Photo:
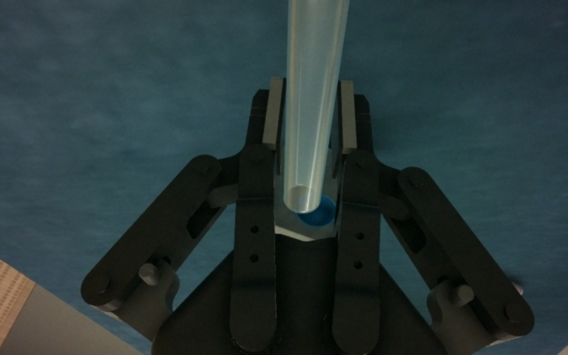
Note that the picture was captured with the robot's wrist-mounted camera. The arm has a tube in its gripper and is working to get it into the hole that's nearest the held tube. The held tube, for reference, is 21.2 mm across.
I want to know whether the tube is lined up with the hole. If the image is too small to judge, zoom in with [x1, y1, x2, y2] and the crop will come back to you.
[190, 50, 420, 280]
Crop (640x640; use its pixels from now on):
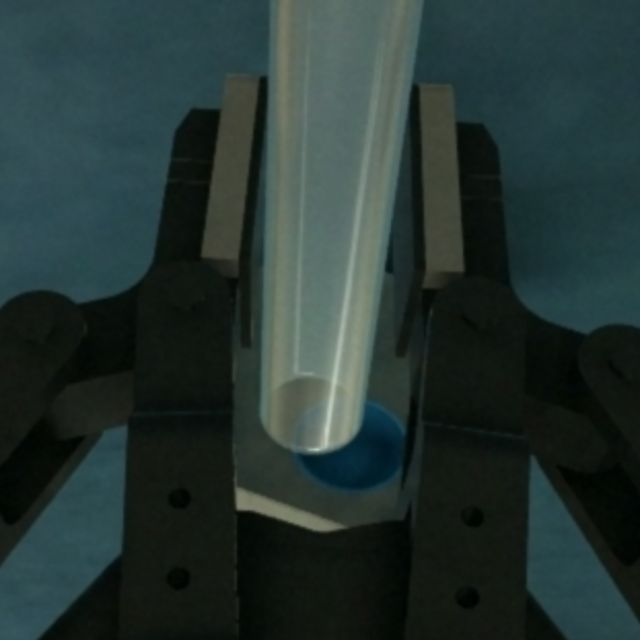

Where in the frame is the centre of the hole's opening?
(350, 443)

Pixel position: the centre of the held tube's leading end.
(311, 413)

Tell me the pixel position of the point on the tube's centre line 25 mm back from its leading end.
(318, 330)

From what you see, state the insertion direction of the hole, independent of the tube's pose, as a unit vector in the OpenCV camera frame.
[-0.02, 0.66, 0.75]

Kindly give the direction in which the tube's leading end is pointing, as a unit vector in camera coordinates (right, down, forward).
[-0.02, 0.66, 0.75]

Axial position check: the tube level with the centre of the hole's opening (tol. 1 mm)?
No

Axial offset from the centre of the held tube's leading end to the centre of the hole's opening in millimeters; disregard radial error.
21 mm

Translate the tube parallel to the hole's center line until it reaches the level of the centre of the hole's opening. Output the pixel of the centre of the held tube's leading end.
(306, 472)

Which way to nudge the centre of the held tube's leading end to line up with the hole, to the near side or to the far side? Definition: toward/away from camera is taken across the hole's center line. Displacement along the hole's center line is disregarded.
Far side

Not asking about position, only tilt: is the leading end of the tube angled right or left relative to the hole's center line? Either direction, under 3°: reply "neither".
neither

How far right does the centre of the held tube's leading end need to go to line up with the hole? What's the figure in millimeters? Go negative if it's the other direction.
9
